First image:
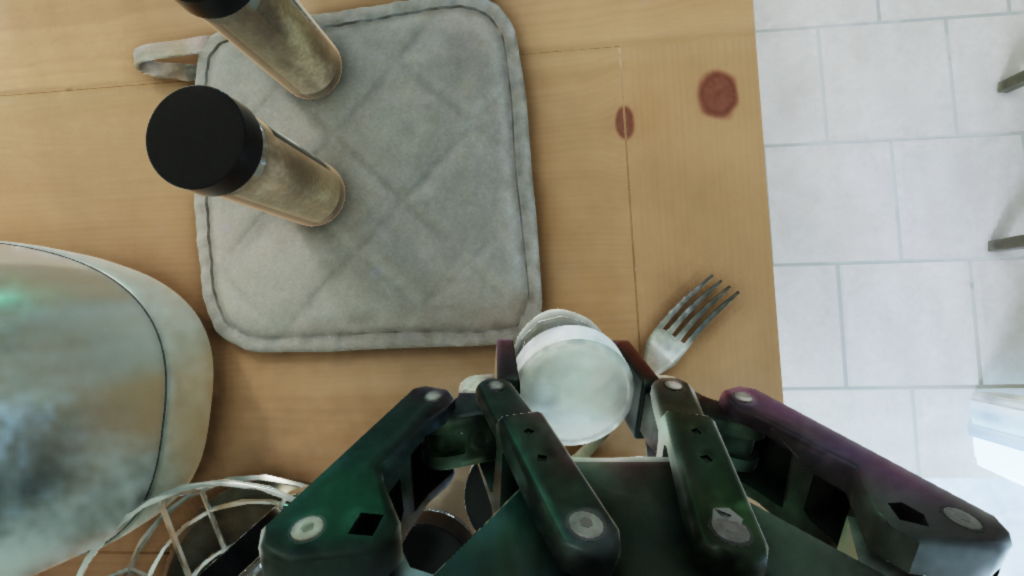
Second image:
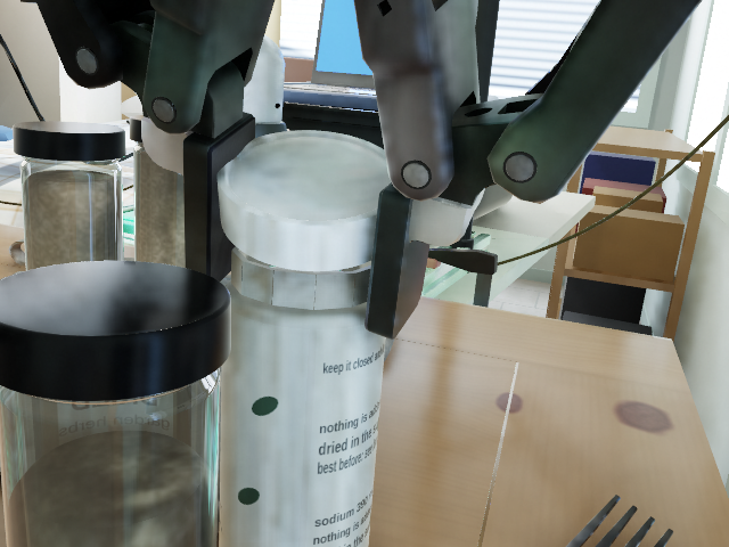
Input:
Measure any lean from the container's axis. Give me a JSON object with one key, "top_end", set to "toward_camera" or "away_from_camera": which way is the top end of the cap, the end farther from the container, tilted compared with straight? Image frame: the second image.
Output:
{"top_end": "toward_camera"}
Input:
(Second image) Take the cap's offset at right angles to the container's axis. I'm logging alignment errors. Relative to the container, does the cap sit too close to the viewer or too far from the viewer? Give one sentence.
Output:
It sits too close to the viewer.
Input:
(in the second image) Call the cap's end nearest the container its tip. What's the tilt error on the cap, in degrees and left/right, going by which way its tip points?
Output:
2° right
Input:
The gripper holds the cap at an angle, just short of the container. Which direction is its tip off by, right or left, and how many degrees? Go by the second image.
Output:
Right, 2 degrees
